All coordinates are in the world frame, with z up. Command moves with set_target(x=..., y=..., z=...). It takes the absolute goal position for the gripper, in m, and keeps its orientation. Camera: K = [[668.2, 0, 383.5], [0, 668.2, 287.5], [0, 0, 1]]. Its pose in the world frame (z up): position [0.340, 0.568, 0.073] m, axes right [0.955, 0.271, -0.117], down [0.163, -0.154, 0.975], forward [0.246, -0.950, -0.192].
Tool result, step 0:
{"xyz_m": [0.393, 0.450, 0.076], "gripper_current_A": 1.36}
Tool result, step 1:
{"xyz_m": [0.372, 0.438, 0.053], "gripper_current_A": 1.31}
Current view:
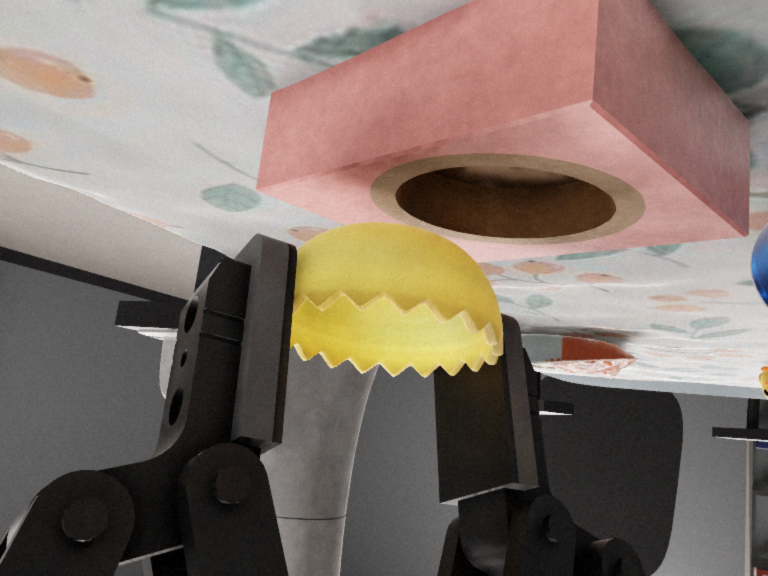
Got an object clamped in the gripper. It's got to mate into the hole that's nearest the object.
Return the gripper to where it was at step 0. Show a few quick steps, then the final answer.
Now at [0.372, 0.438, 0.053]
Move by [0.021, 0.012, 0.023]
x: 0.372 + 0.021 = 0.393
y: 0.438 + 0.012 = 0.450
z: 0.053 + 0.023 = 0.076
Answer: set_target(x=0.393, y=0.450, z=0.076)

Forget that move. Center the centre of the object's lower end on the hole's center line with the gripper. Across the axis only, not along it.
set_target(x=0.395, y=0.440, z=0.053)
